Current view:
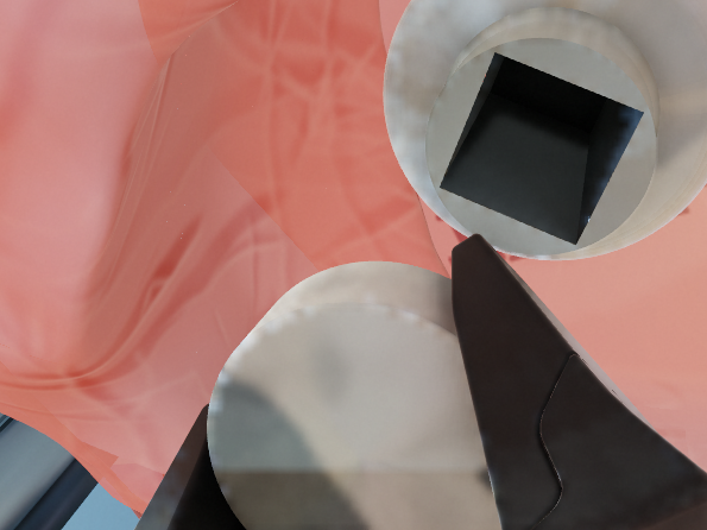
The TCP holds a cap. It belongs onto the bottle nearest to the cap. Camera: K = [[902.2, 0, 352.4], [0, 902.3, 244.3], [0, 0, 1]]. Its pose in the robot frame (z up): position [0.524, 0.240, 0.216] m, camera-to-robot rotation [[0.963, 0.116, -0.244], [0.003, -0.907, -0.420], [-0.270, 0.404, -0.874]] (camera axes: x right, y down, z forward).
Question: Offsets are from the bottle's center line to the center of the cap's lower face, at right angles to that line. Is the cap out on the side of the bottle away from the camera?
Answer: Yes
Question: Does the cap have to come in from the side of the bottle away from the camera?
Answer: Yes
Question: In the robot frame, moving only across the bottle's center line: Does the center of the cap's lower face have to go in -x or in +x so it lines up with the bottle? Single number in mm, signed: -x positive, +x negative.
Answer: -15
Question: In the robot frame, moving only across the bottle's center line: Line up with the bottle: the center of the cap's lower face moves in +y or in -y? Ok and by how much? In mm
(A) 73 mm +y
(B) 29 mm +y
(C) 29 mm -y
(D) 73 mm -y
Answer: B
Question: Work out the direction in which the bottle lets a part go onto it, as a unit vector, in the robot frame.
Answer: [0.00, 0.00, -1.00]
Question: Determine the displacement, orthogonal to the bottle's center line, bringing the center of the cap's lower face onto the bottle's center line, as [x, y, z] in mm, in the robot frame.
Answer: [15.0, 28.8, 0.0]
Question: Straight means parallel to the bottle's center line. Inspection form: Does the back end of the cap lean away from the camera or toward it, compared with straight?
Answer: The back end leans 6° toward the camera.
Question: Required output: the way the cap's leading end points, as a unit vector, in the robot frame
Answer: [-0.03, -0.11, -0.99]
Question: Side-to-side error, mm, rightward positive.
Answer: -7 mm
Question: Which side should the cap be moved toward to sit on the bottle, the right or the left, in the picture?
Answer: right
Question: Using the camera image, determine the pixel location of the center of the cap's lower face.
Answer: (386, 401)
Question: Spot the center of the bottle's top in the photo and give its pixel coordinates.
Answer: (536, 152)
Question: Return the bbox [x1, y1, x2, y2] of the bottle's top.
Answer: [425, 39, 654, 254]
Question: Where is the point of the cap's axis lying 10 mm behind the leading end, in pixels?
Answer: (370, 440)
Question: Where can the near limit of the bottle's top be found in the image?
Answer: (579, 43)
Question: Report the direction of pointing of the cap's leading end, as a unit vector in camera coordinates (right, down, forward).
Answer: [0.24, -0.31, 0.92]
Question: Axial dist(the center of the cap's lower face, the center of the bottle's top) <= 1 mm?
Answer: No
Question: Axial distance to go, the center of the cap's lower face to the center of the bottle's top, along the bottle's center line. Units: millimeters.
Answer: 23 mm
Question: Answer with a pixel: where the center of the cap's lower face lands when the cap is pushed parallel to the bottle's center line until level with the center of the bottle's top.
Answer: (421, 320)
